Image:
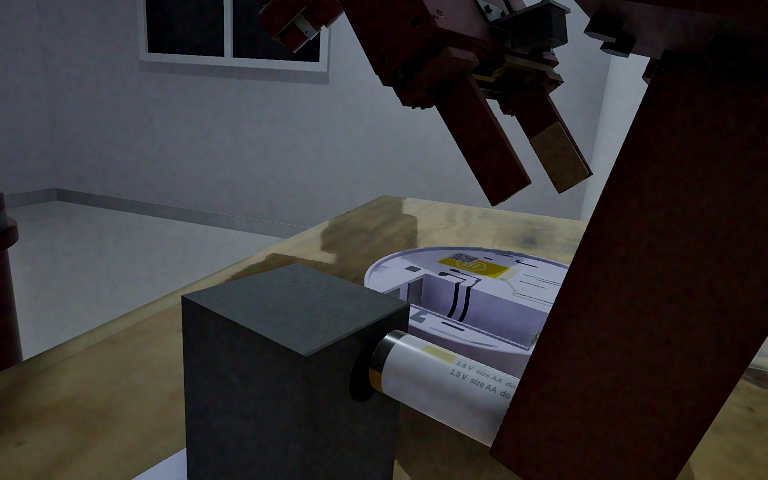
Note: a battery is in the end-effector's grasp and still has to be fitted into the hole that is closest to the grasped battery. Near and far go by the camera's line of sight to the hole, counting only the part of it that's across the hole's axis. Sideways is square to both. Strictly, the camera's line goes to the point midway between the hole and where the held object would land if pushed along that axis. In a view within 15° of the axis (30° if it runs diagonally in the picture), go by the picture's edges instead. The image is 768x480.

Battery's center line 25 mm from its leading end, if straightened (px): (487, 403)
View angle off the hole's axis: 60°
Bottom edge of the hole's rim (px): (356, 402)
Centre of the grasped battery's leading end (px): (386, 358)
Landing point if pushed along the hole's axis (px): (375, 354)
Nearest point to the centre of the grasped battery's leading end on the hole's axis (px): (380, 375)
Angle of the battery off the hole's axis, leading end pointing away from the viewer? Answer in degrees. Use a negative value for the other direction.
-1
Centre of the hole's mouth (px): (370, 370)
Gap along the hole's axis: 3 mm
